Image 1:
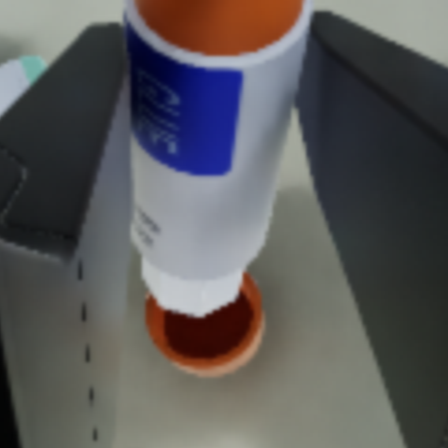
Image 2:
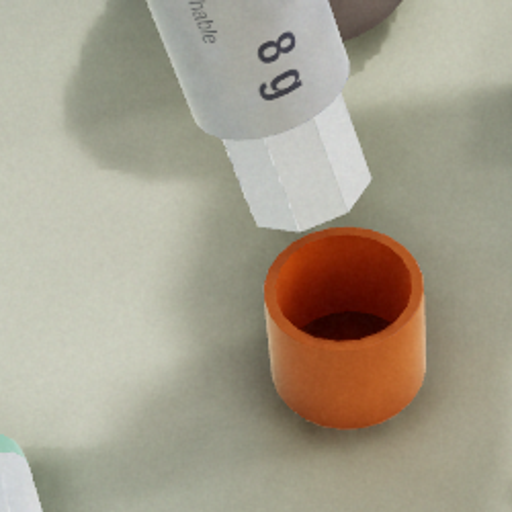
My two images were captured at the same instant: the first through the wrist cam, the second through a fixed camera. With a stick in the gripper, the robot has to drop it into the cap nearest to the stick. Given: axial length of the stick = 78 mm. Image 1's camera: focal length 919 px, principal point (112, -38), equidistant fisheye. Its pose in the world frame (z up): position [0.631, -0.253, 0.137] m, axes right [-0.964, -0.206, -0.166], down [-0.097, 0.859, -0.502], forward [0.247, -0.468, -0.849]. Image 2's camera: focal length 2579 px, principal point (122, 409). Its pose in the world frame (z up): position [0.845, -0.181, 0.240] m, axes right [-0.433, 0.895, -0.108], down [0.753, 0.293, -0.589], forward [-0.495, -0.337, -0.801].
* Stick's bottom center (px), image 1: (193, 270)
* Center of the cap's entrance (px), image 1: (203, 310)
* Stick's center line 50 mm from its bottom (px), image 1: (211, 79)
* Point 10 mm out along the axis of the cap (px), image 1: (198, 302)
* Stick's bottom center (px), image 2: (308, 189)
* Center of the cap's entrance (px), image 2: (343, 287)
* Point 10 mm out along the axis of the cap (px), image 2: (340, 239)
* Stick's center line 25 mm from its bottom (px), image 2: (250, 34)
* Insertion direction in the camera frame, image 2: [0.11, 0.59, 0.80]
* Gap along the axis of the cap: 19 mm
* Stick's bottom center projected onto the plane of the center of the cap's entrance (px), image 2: (315, 283)
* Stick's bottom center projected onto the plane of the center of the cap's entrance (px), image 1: (202, 290)
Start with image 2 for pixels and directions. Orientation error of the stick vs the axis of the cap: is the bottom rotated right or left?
Right
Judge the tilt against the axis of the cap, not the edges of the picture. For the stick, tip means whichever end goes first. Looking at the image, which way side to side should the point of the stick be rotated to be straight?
Left
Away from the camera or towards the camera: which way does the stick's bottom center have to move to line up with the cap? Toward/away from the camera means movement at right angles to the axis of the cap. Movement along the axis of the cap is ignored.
Towards
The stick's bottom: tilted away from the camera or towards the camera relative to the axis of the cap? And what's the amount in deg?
Towards, 11 deg
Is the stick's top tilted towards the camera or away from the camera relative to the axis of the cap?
Away
